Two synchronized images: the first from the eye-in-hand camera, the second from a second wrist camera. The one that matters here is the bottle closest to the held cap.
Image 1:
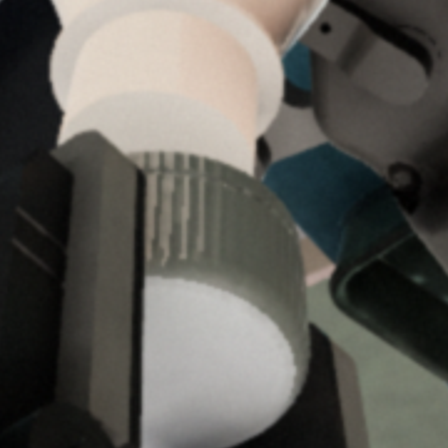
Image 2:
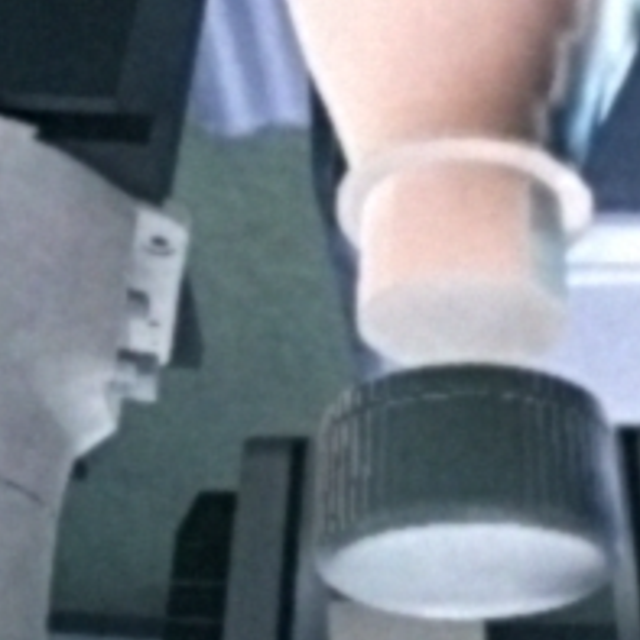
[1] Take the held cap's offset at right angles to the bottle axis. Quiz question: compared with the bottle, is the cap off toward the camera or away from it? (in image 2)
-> Toward it
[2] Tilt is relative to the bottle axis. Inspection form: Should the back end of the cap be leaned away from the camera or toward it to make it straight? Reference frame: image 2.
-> The back end should be leaned 3.1° away from the camera.
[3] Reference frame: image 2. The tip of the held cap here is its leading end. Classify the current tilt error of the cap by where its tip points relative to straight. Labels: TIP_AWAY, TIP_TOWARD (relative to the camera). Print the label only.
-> TIP_AWAY
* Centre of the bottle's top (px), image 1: (154, 165)
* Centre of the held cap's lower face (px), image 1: (163, 249)
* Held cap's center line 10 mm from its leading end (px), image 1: (158, 318)
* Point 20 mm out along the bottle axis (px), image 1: (136, 292)
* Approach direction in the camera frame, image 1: [0.06, -0.56, 0.83]
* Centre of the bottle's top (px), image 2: (463, 327)
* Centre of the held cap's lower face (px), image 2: (466, 431)
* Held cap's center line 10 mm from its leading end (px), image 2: (468, 513)
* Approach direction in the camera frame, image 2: [-0.03, -0.81, 0.58]
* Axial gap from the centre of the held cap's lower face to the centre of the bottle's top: 14.8 mm
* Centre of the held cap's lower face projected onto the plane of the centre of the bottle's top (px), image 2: (467, 315)
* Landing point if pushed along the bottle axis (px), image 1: (175, 158)
